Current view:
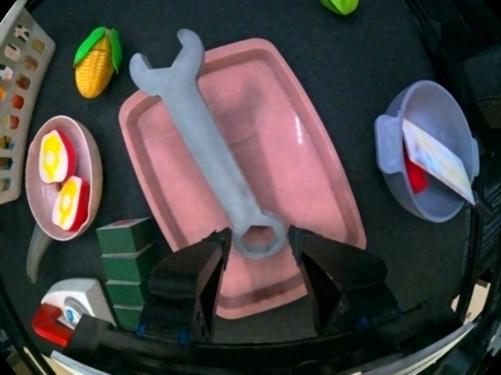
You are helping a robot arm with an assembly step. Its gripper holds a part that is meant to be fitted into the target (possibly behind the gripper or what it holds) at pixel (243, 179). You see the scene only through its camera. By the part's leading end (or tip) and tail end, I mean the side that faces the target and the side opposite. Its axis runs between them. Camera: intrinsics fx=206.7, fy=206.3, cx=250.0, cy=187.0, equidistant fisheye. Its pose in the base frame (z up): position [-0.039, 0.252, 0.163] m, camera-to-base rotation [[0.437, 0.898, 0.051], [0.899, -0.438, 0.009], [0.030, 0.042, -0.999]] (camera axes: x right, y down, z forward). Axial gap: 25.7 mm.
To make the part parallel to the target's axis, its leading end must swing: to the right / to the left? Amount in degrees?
1 degree right
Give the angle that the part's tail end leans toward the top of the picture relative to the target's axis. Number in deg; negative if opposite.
-20
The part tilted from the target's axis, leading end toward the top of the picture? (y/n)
Yes
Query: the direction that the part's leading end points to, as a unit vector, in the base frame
[-0.31, 0.13, -0.94]
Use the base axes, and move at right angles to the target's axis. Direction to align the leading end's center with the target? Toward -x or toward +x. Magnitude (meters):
0.020 m +x
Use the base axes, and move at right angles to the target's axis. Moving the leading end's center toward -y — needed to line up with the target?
No
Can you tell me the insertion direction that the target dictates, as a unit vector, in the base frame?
[0.00, 0.00, -1.00]
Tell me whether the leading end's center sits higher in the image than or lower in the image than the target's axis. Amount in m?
0.014 m higher
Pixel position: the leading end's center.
(215, 157)
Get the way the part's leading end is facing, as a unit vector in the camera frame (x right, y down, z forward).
[-0.05, -0.38, 0.92]
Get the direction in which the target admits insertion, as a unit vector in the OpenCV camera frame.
[-0.03, -0.04, 1.00]
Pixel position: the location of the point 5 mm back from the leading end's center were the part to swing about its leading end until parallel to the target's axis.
(213, 156)
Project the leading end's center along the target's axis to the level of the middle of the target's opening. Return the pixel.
(219, 161)
